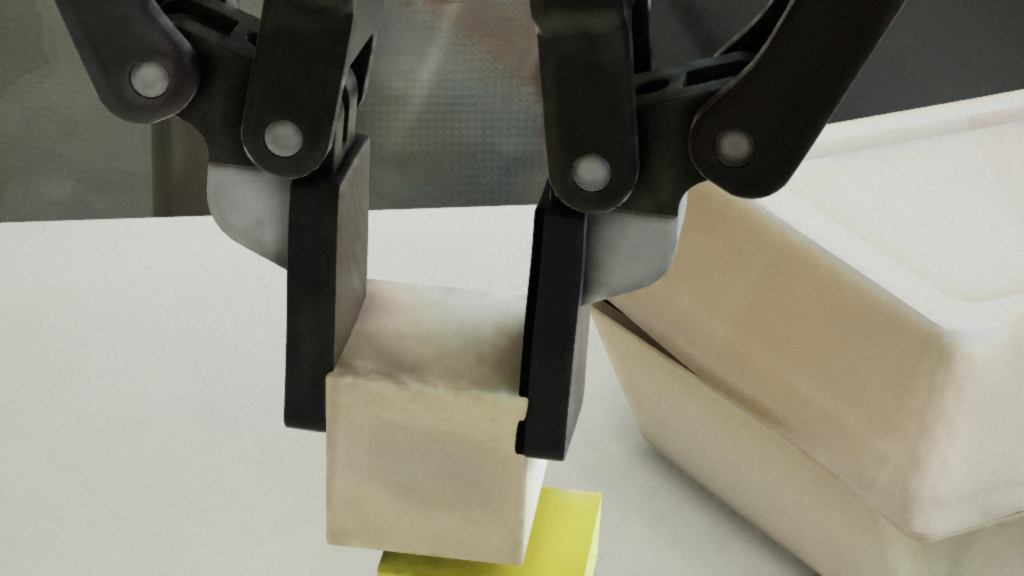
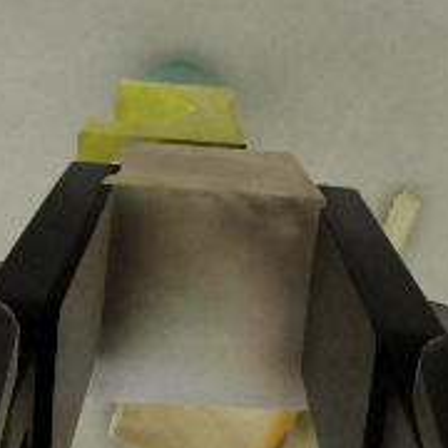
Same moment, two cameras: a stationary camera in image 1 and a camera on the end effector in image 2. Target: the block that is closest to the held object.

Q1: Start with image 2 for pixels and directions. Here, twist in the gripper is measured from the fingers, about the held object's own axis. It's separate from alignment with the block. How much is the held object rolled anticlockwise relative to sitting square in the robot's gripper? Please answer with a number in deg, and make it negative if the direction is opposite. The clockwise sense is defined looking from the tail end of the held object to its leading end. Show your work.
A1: Across its leading end, its midline runs from (118, 222) to (285, 233)
Square in the fingers, that would run from (119, 221) to (285, 235)
So it's rolled about 1° anticlockwise
Answer: 1

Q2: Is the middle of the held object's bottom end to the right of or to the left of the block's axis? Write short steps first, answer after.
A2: Leading end at (202, 228), block at (157, 219)
Gap along the axis ≈ 4.1 mm
Pushed straight on, it lands at (202, 219)
Its miss has a component of 45.1 px to the right
Scale that way ≈ 5.69 px/mm
Offset = 45.1 / 5.69 = 7.9 mm
Answer: right

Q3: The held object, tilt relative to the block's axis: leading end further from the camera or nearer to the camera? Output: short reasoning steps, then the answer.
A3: If it were straight, the held object would be seen about 22° from end-on
It's seen about 18° from end-on
Its tail end leans 22 - 18 = 4° nearer to the camera, so its leading end points further from the camera
Answer: further
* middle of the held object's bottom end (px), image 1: (440, 501)
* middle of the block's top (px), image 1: (492, 529)
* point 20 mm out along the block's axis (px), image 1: (499, 410)
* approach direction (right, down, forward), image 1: [-0.05, 0.90, 0.44]
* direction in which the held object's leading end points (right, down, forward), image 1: [-0.03, 0.87, 0.49]
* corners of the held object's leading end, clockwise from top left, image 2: (124, 139), (293, 152), (278, 314), (113, 303)
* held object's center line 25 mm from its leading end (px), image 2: (205, 289)
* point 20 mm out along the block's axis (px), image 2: (147, 270)
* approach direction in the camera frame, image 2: [-0.03, -0.14, 0.99]
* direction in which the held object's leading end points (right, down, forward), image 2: [-0.04, -0.08, 1.00]
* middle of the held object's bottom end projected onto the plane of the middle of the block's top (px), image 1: (439, 525)

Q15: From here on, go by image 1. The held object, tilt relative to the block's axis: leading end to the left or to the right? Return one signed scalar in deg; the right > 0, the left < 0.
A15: 1
